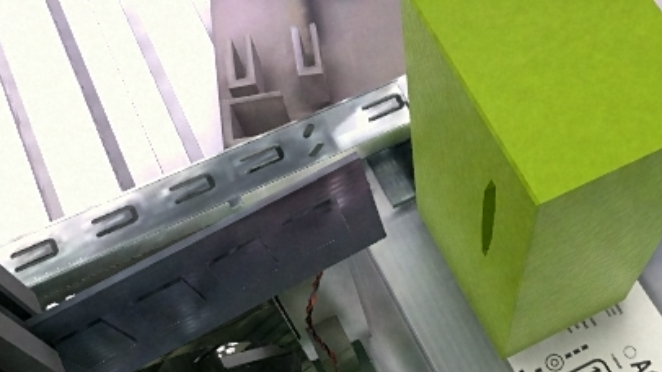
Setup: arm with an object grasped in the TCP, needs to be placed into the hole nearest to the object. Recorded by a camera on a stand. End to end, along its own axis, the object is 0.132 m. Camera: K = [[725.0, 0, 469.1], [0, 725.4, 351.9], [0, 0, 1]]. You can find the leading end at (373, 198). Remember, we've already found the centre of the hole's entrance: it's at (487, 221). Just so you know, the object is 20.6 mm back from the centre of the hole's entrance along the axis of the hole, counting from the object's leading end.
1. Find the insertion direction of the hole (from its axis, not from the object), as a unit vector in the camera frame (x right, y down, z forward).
[0.89, -0.43, 0.17]
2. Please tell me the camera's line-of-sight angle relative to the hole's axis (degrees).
75°
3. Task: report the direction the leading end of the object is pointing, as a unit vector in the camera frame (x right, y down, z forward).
[0.87, -0.48, 0.10]
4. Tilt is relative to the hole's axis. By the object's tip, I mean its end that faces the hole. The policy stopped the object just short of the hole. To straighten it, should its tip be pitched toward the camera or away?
Its tip should be pitched away from the camera.
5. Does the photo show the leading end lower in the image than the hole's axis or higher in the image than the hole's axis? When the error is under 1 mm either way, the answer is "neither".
Higher
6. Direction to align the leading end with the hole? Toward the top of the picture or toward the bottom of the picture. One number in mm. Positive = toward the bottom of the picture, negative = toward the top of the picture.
12.1
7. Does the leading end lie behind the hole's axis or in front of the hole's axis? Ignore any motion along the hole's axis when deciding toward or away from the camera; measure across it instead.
In front
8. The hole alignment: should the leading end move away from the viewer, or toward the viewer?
Away
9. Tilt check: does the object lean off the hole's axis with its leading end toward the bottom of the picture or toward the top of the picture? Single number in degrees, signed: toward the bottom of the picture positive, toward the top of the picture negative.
-3
